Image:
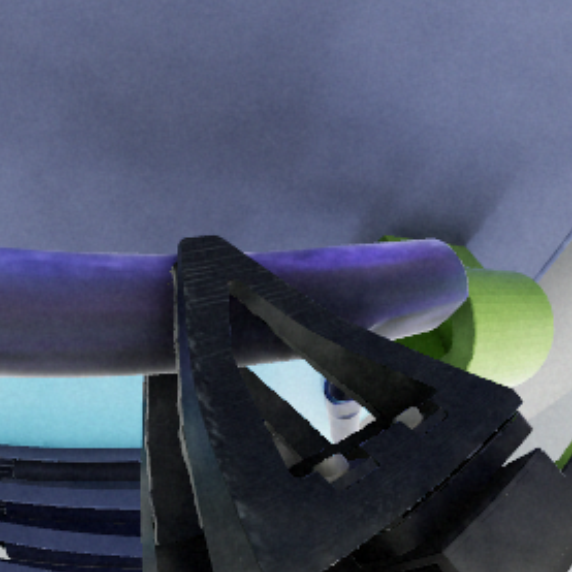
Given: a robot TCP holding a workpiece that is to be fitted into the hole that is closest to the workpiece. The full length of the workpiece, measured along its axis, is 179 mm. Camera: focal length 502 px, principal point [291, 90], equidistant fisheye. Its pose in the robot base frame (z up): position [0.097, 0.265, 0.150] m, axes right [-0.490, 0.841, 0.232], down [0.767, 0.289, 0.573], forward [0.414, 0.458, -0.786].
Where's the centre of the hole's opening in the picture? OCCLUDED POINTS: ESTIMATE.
[418, 333]
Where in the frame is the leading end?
[433, 284]
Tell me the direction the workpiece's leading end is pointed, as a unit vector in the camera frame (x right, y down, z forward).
[0.85, 0.13, 0.51]
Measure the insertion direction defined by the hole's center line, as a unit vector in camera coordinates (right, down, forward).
[0.84, 0.29, 0.46]
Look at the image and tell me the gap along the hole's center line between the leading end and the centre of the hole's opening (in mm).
4.4 mm
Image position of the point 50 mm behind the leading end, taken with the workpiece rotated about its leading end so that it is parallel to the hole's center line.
[322, 274]
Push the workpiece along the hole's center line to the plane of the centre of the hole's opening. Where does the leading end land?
[441, 284]
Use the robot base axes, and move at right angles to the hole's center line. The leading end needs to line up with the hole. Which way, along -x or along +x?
+x
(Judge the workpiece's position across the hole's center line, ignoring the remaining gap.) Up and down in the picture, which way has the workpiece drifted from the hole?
Up
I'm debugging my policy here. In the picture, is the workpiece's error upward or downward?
Upward
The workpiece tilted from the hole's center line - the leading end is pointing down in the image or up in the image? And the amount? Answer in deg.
up, 10 degrees
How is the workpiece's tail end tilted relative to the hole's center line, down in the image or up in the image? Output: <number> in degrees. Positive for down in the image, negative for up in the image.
10
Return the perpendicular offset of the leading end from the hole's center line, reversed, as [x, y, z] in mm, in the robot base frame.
[19.4, 0.0, 9.5]
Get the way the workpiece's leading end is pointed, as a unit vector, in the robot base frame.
[-0.10, 0.99, -0.13]
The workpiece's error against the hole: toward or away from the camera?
Toward
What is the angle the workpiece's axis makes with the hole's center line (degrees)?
10 degrees
